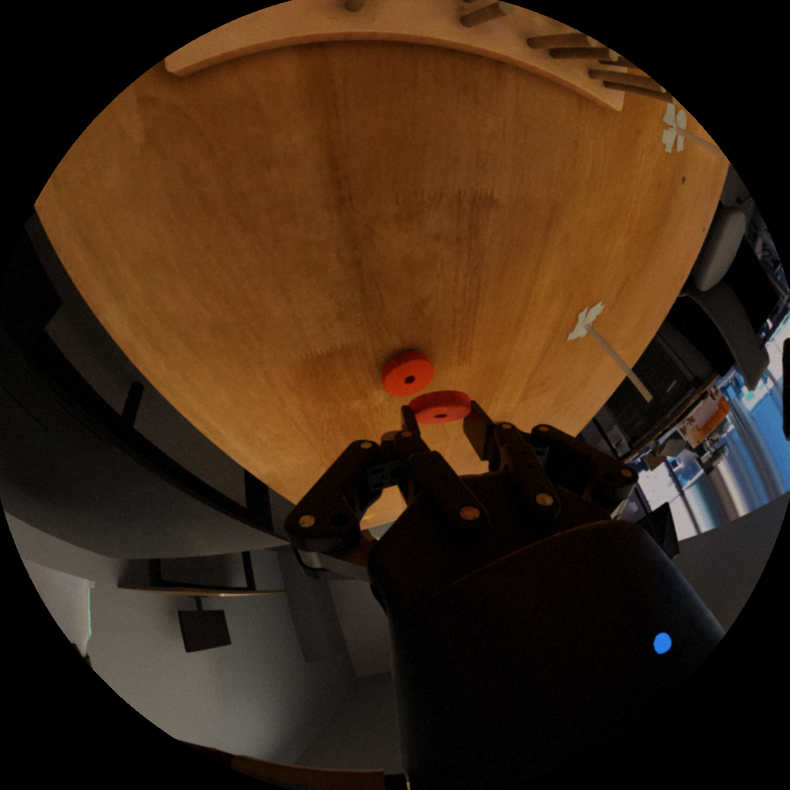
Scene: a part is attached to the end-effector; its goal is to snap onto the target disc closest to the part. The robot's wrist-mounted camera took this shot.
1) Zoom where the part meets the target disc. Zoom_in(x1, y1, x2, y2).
zoom_in(340, 290, 520, 470)
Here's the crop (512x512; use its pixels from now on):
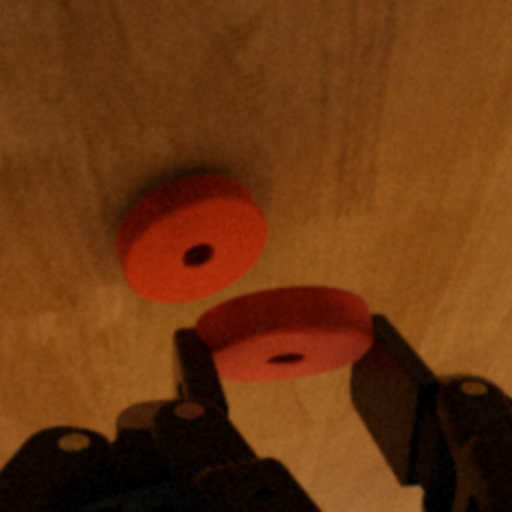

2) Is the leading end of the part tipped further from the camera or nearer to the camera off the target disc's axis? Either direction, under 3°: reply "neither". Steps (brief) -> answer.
If it were straight, the part would be seen about 60° from end-on
It's seen about 72° from end-on
Its tail end leans 72 - 60 = 12° further from the camera, so its leading end points nearer to the camera
=> Nearer

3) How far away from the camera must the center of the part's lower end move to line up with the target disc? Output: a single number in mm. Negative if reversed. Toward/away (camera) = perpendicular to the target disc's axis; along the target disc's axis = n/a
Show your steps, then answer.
Leading end at (281, 316), target disc at (198, 256)
Gap along the axis ≈ 30.5 mm
Pushed straight on, it lands at (230, 215)
Its miss has a component of 23.3 px nearer to the camera
Scale that way ≈ 2.56 px/mm
Offset = 23.3 / 2.56 = 9.1 mm
=> 9.1
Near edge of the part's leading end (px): (264, 287)
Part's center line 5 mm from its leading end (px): (283, 338)
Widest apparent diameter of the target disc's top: 153 px
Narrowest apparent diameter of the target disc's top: 92 px
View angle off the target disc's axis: 53°
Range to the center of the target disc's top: 19.5 cm
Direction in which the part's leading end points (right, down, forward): [-0.07, -0.93, 0.35]
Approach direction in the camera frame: [-0.30, -0.76, 0.57]
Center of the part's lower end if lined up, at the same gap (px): (243, 356)
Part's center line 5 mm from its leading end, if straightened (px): (290, 334)
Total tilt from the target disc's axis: 21°
